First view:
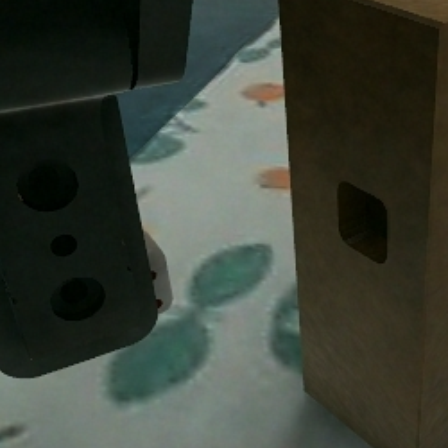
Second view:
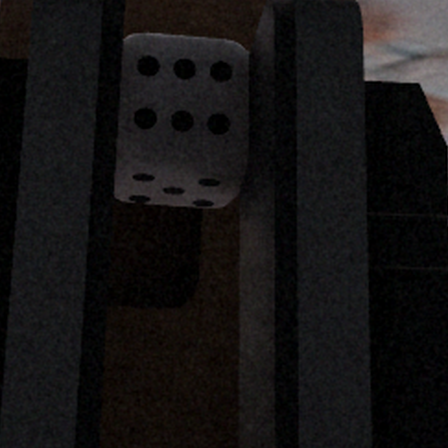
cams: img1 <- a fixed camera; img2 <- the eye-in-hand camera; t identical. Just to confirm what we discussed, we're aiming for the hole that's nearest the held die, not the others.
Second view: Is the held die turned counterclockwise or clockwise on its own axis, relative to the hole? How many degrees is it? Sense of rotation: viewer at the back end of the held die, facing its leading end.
Counterclockwise, 1°
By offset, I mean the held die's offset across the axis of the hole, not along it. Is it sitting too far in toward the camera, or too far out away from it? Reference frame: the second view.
Too far in toward the camera
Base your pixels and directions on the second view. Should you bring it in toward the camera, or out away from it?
Out away from it
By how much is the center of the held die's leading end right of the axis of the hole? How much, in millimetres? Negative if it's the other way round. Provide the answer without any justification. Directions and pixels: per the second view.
6
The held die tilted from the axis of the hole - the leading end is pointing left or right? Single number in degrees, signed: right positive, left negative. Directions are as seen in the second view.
-9
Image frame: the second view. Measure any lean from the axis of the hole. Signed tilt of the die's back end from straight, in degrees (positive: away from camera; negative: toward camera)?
-3°
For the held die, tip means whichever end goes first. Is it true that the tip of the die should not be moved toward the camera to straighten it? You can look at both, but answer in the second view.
No
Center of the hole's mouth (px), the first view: [361, 222]
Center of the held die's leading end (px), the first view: [161, 265]
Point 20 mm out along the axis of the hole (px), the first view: [275, 261]
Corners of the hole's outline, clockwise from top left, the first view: [336, 176], [388, 204], [386, 269], [338, 239]
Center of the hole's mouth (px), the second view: [134, 242]
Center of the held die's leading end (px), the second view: [171, 147]
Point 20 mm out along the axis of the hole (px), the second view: [111, 179]
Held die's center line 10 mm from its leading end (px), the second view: [181, 104]
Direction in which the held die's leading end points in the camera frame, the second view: [-0.13, 0.33, 0.93]
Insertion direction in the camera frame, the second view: [0.04, 0.34, 0.94]
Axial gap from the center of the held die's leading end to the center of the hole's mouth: 37 mm
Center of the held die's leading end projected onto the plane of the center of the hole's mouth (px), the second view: [203, 270]
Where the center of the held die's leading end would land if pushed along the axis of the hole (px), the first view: [336, 195]
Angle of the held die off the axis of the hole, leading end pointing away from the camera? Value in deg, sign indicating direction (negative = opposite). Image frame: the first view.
-8
